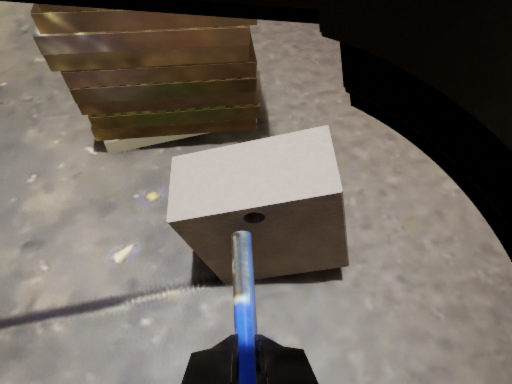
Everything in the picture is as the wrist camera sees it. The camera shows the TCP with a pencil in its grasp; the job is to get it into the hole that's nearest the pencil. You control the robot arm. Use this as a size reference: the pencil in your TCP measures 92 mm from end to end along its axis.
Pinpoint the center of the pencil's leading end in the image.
(241, 234)
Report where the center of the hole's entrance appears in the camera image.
(254, 217)
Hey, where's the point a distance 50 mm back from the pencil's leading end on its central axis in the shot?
(247, 366)
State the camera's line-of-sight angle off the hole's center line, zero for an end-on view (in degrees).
60°
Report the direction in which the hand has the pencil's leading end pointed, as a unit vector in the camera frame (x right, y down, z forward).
[-0.06, -0.86, 0.51]
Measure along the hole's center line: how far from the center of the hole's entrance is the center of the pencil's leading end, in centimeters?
0.52 cm
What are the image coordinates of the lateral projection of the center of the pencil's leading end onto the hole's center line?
(254, 228)
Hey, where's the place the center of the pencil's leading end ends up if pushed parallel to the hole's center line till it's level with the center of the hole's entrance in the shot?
(240, 223)
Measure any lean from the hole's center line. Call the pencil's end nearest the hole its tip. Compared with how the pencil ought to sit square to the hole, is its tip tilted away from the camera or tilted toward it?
Toward it
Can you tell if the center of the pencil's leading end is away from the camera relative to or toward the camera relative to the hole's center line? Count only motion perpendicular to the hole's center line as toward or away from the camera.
away
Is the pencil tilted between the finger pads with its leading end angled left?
yes
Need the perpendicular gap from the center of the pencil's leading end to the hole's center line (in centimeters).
0.73 cm
